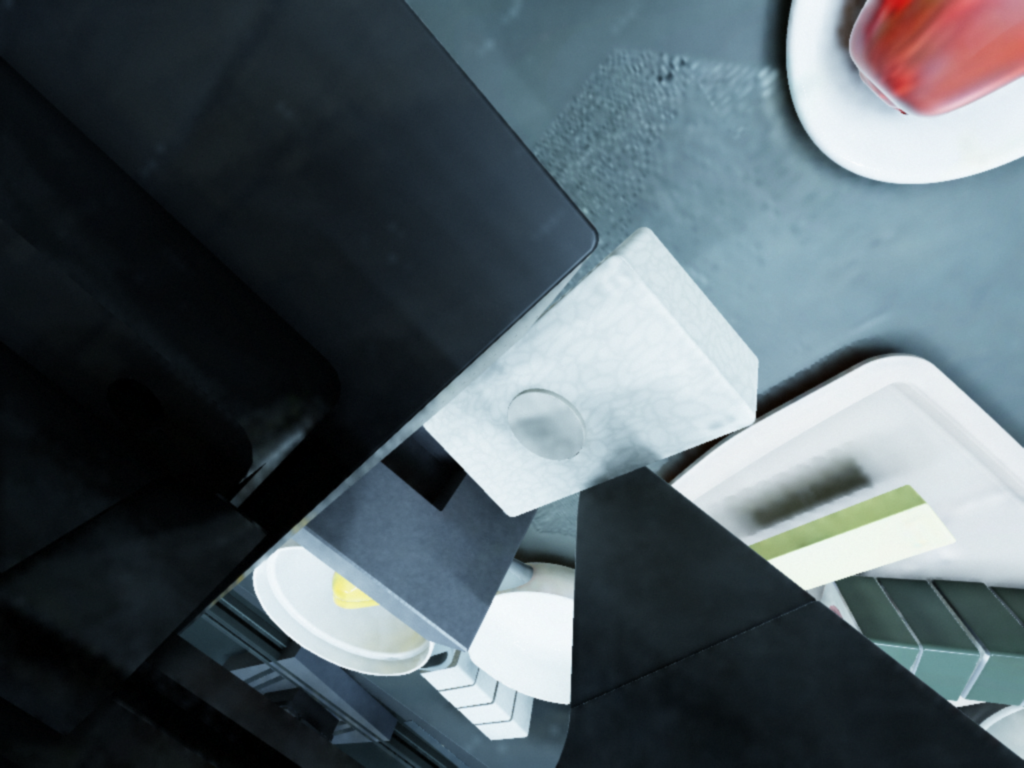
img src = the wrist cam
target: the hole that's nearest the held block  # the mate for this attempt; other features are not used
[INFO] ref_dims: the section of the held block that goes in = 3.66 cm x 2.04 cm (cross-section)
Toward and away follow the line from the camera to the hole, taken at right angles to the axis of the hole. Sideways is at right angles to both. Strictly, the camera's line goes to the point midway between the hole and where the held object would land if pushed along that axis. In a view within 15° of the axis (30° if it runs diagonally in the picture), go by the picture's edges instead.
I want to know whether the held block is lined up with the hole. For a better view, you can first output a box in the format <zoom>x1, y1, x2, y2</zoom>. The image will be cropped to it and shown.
<zoom>220, 160, 720, 660</zoom>
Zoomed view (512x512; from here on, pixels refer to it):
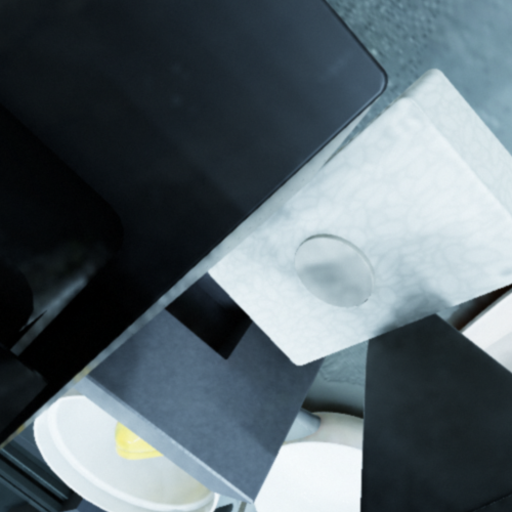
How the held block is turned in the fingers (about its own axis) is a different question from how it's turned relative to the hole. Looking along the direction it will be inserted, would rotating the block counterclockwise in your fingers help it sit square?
Yes
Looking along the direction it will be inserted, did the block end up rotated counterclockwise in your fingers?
No
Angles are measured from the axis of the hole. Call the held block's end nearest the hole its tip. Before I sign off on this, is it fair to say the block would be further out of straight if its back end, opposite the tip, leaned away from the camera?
Yes
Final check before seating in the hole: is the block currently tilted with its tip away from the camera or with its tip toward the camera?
It is tilted with its tip 6° toward the camera.
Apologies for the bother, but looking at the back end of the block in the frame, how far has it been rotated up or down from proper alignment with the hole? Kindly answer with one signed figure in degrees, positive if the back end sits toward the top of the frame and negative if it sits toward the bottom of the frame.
+3°
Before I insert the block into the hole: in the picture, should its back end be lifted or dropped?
Dropped
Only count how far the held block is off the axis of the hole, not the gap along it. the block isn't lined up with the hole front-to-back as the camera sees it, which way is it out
back, away from the camera
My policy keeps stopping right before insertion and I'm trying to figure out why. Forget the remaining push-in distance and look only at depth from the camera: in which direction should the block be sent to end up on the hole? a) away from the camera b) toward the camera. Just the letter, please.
b
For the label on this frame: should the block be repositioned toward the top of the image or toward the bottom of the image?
Top
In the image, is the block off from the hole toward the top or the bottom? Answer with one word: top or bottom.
bottom
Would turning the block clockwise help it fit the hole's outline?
No.
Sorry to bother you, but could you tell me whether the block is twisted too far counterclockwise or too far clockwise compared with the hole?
Clockwise
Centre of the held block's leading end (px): [270, 296]
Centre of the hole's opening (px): [203, 300]
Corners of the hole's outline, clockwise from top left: [181, 243], [258, 312], [226, 360], [139, 287]
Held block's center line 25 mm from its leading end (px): [324, 262]
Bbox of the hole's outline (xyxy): [139, 243, 258, 360]
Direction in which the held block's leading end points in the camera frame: [-0.58, 0.45, 0.68]
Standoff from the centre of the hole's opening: 33 mm
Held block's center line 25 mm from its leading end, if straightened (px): [321, 271]
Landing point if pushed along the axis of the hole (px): [223, 319]
